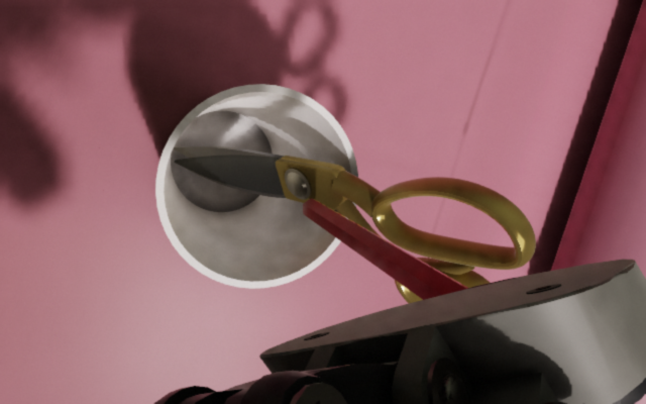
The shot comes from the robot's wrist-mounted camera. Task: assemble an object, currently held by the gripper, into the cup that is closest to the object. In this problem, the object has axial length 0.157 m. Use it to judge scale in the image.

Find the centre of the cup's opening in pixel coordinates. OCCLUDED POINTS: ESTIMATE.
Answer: (262, 188)
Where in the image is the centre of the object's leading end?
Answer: (311, 208)
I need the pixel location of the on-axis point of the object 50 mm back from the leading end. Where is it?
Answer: (352, 234)
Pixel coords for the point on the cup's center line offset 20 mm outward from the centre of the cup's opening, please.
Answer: (273, 196)
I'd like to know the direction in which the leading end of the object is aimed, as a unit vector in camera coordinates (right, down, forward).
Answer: [-0.29, -0.16, 0.94]
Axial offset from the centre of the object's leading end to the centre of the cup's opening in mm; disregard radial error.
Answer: Hard to tell from nearly end-on: probably 0 to 5 mm. A look from the side would settle it.
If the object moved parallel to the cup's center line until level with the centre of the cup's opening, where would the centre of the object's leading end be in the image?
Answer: (311, 208)
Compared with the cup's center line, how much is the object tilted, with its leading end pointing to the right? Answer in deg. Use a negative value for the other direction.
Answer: 1
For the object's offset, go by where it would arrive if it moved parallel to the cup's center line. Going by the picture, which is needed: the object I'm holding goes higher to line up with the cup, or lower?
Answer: higher
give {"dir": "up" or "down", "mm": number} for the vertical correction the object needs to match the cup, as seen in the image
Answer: {"dir": "up", "mm": 9.0}
